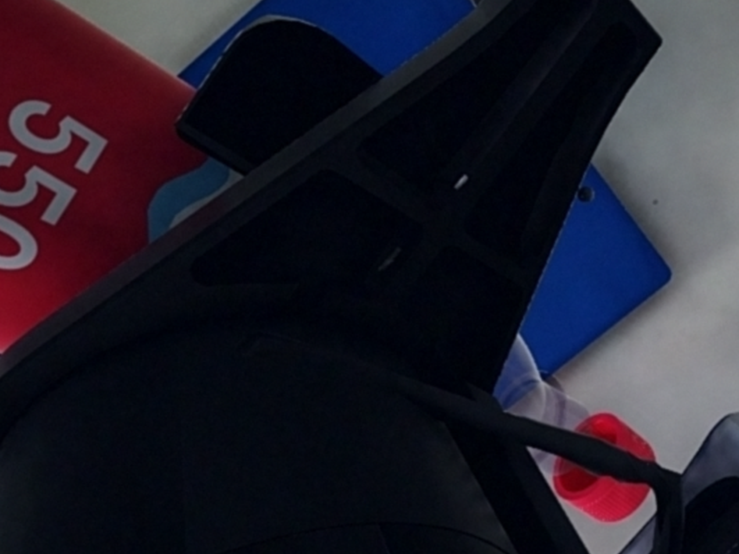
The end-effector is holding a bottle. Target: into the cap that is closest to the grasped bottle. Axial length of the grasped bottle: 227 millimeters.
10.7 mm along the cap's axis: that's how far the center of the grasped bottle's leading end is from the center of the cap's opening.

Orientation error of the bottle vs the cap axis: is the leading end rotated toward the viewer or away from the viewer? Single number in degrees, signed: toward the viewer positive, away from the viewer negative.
-14.0

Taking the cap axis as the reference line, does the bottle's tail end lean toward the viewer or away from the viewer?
Toward

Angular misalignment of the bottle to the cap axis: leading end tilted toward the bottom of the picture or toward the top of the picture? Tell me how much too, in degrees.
6.9° up

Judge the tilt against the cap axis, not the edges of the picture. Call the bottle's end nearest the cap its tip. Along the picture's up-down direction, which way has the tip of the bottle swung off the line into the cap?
Upward

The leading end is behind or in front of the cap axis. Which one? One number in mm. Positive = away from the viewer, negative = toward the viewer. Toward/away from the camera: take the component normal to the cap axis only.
+1.7
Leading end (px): (561, 436)
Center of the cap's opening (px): (586, 454)
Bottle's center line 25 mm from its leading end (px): (507, 410)
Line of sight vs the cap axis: 56.3°
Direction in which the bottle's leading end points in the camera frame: [0.69, 0.46, 0.56]
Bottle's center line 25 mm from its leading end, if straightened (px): (504, 395)
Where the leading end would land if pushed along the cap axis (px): (584, 453)
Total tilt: 15.6°
